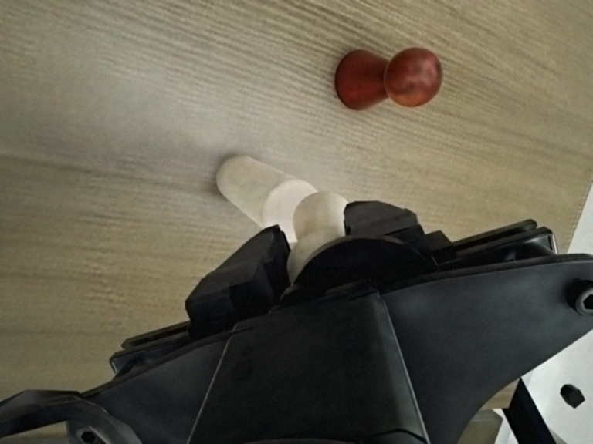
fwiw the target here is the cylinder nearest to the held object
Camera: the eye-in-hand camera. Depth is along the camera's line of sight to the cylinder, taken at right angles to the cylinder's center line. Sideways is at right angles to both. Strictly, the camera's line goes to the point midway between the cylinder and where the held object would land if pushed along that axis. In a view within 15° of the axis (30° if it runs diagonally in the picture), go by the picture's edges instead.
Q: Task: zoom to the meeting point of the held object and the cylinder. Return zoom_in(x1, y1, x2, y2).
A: zoom_in(260, 110, 430, 280)
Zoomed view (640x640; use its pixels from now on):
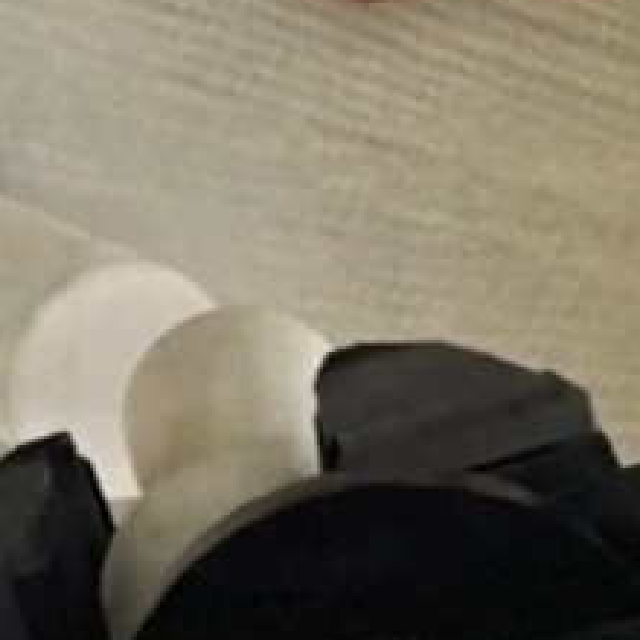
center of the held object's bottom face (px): (239, 419)
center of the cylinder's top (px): (128, 385)
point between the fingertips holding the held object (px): (235, 511)
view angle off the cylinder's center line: 27°
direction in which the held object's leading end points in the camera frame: [0.06, -0.27, 0.96]
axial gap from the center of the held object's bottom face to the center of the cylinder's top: 29.0 mm
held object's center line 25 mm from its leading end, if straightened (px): (364, 490)
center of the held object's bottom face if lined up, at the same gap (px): (236, 452)
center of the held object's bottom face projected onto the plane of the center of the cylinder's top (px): (131, 356)
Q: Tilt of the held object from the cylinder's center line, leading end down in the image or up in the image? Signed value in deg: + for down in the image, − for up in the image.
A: -14
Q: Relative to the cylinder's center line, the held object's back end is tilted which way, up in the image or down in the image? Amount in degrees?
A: down, 14°
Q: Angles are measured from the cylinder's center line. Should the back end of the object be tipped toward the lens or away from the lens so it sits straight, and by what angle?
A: Away from the lens, 23°
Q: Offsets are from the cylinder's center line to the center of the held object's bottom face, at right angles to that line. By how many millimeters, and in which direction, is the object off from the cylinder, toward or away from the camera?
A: 1.7 mm toward the camera
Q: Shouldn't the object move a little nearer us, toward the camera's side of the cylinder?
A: No
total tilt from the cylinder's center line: 27°
